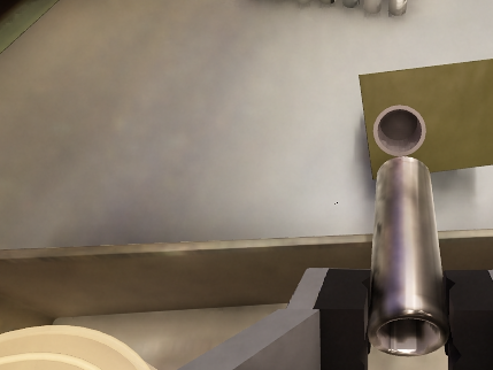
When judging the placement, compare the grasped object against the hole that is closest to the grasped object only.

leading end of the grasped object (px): (403, 176)
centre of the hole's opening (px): (399, 130)
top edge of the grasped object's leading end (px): (403, 154)
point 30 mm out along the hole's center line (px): (401, 145)
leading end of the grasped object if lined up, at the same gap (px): (402, 152)
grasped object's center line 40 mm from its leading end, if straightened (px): (409, 230)
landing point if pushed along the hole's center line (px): (400, 148)
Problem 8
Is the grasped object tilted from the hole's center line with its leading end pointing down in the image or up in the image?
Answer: up
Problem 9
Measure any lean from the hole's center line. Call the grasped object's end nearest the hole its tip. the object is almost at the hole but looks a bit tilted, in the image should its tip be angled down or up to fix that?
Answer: its tip should be angled down.
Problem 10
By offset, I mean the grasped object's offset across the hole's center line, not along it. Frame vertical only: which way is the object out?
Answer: Toward the bottom
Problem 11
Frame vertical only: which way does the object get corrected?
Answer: Toward the top
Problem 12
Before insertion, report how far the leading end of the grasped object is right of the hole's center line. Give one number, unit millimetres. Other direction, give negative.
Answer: 0.4
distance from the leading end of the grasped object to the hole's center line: 7.9 mm
